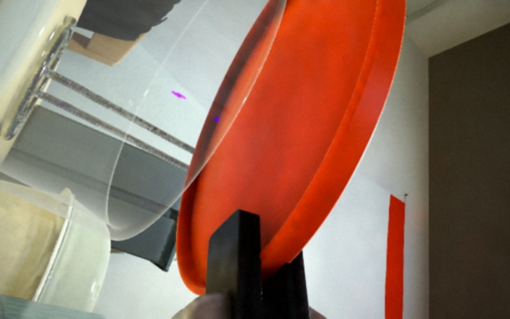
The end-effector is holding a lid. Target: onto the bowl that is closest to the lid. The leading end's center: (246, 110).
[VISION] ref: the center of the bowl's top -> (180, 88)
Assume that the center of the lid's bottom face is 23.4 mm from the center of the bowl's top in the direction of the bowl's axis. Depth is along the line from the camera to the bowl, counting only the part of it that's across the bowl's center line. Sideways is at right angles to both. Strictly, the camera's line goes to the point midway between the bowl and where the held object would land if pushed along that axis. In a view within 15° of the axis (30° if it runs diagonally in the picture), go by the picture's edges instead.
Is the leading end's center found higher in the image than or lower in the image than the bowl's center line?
higher
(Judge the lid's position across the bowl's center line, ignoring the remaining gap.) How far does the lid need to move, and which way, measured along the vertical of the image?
7.9 mm toward the bottom
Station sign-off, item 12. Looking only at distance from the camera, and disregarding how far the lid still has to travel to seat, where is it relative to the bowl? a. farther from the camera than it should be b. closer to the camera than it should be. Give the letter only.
b
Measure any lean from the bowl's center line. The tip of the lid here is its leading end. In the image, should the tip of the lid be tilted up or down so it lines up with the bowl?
up
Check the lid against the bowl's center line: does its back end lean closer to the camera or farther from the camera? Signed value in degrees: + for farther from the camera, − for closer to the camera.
-8
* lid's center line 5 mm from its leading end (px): (255, 114)
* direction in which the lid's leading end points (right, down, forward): [-0.86, -0.36, -0.36]
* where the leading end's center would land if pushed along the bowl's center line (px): (203, 82)
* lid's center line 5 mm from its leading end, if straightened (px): (254, 115)
